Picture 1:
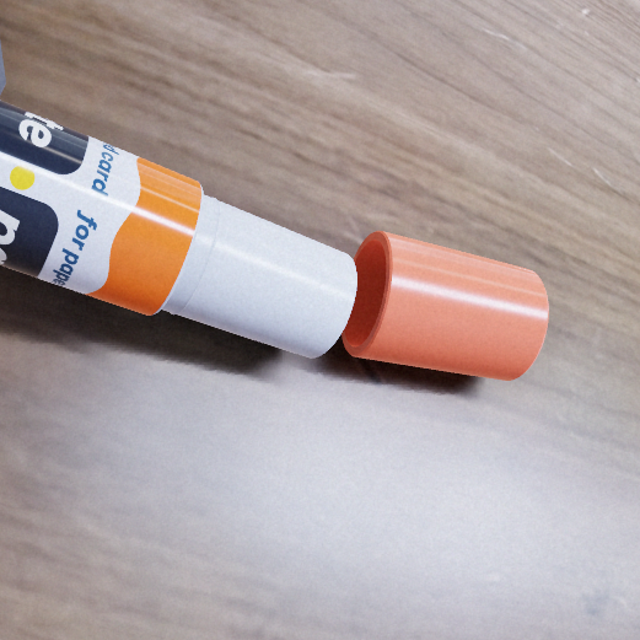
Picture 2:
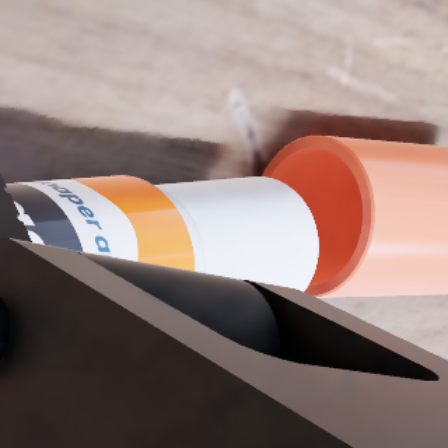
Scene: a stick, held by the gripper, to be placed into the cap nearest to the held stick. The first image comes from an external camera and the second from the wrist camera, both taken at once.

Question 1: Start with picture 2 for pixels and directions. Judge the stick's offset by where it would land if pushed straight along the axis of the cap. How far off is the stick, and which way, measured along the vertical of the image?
4 mm toward the bottom

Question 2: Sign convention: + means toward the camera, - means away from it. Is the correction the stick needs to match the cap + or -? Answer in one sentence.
The correction is +.

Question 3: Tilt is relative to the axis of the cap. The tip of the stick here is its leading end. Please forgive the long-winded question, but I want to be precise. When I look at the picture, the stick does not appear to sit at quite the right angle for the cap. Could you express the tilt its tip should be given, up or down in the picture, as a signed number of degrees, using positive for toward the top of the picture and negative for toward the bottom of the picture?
-5.1°

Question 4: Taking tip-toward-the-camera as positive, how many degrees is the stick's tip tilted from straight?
-11.3 degrees
